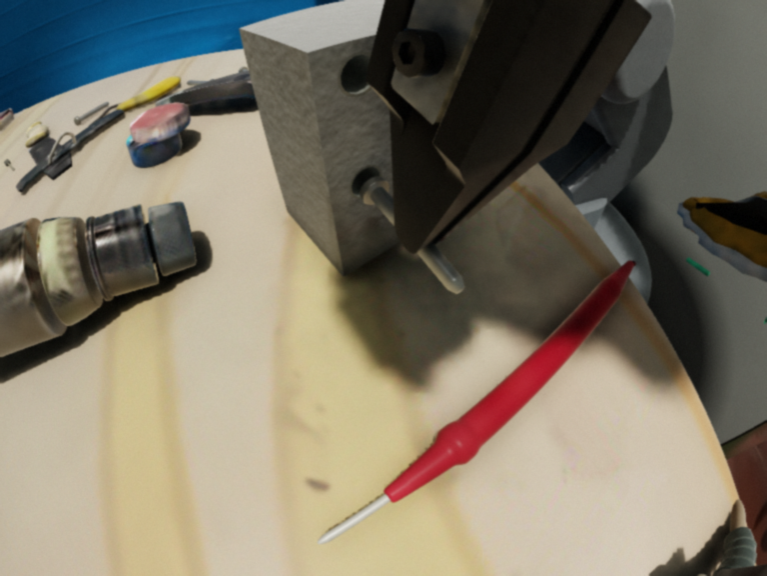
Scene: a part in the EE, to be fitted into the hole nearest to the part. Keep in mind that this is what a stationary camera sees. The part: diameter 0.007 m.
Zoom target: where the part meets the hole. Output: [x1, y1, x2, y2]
[300, 140, 460, 300]
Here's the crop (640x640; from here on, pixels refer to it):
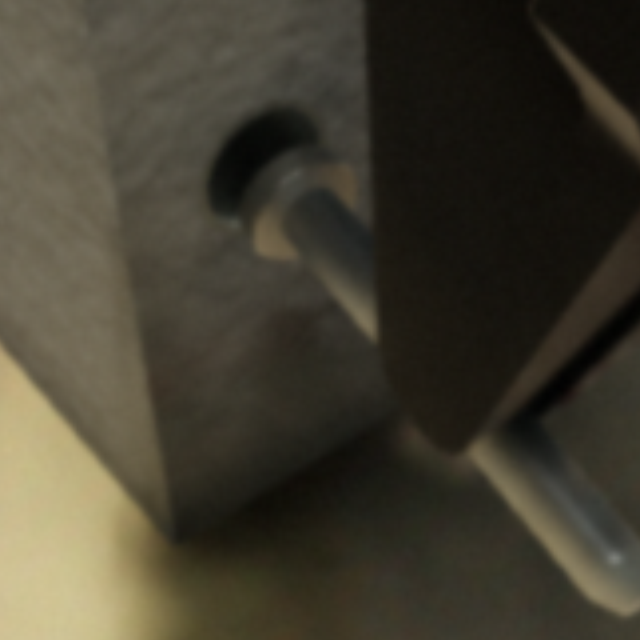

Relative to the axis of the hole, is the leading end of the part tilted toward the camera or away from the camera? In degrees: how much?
toward, 3 deg

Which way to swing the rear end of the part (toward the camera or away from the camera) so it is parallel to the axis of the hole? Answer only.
toward

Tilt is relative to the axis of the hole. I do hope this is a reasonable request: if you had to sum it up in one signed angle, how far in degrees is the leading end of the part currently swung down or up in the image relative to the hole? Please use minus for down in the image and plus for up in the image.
+7°

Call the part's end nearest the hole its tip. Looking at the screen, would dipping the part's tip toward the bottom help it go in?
Yes

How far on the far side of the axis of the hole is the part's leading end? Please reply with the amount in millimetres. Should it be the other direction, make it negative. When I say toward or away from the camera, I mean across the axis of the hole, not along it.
-1

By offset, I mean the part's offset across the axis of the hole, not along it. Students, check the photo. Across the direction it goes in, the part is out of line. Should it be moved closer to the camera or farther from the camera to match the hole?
Farther
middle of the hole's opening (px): (264, 168)
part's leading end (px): (280, 182)
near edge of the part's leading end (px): (252, 159)
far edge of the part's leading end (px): (306, 203)
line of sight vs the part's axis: 55 deg
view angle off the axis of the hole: 50 deg
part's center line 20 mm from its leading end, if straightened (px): (518, 387)
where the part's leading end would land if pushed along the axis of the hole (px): (258, 163)
